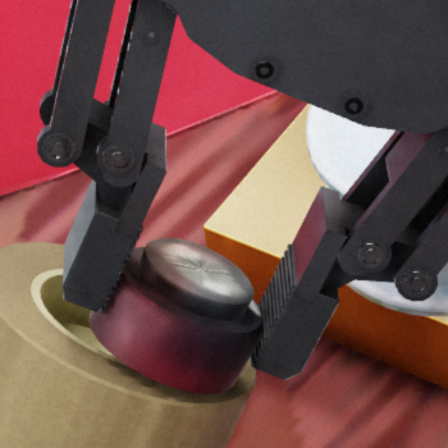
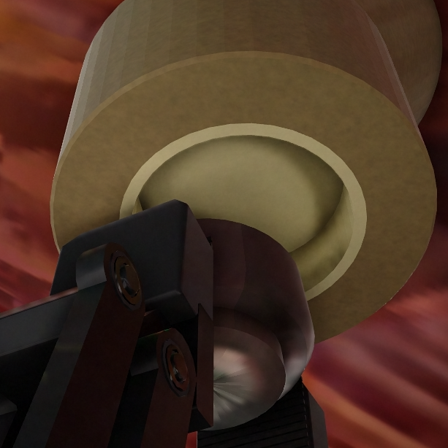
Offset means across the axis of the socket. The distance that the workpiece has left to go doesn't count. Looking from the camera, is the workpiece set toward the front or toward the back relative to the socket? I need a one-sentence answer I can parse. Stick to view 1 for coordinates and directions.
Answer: It is set toward the front.
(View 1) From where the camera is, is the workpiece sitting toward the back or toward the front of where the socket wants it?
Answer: front
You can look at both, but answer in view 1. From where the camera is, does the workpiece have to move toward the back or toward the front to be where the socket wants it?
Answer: back
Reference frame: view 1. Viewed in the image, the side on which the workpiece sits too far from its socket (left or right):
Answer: Right
